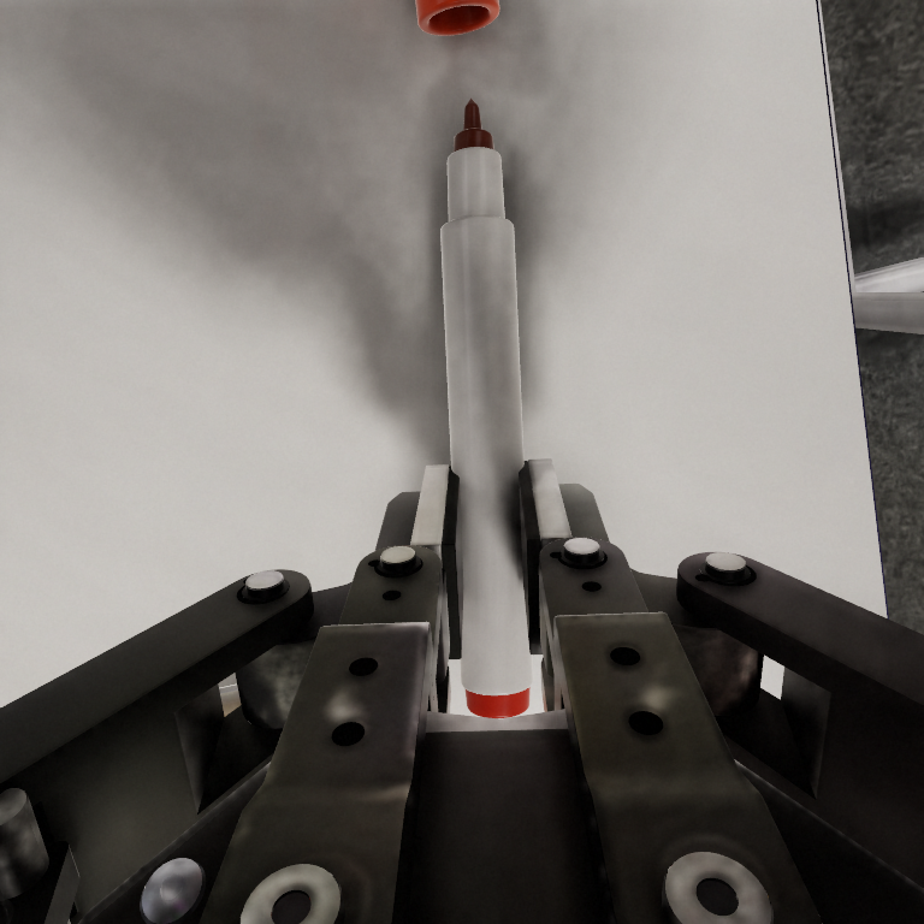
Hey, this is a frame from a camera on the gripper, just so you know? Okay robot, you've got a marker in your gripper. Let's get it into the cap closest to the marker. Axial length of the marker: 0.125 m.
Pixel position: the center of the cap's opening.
(459, 20)
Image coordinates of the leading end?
(471, 97)
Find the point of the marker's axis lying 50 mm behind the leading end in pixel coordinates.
(482, 344)
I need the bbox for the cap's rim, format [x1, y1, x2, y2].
[429, 6, 489, 32]
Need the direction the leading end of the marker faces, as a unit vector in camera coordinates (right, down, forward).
[-0.05, -1.00, -0.03]
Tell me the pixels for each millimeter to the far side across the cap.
2.0
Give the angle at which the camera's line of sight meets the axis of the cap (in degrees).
71 degrees
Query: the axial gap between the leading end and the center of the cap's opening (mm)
14 mm
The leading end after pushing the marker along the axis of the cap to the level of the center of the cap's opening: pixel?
(460, 18)
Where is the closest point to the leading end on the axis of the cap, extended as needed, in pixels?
(469, 98)
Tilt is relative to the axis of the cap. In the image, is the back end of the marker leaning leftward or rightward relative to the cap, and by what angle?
Leftward, 5°
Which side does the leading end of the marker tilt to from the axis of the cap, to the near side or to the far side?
Far side
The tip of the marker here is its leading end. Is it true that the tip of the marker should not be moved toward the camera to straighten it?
No
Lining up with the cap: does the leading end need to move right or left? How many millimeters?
0 mm
